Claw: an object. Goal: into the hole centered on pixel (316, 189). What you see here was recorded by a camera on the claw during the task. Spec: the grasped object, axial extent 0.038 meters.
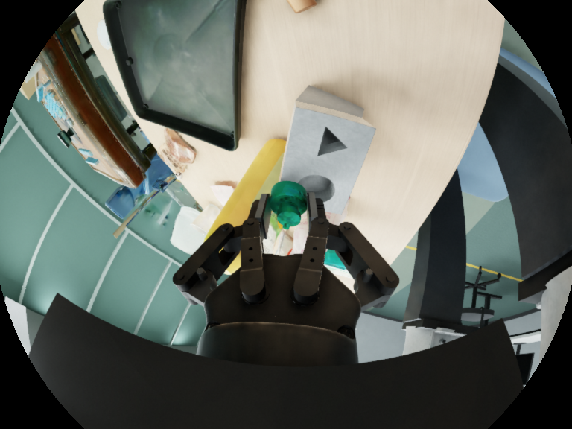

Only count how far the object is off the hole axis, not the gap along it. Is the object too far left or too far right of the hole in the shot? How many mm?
Left, 27 mm

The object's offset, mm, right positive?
-27 mm

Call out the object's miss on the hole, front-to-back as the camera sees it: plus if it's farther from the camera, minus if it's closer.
-3 mm

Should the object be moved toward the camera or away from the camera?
away from the camera

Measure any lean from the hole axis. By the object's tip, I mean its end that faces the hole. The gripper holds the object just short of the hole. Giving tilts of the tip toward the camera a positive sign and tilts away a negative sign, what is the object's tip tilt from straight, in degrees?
+3°

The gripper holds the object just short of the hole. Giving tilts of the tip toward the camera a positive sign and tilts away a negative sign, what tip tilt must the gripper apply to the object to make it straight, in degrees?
-3°

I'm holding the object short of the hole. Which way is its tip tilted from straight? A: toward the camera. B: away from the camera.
A
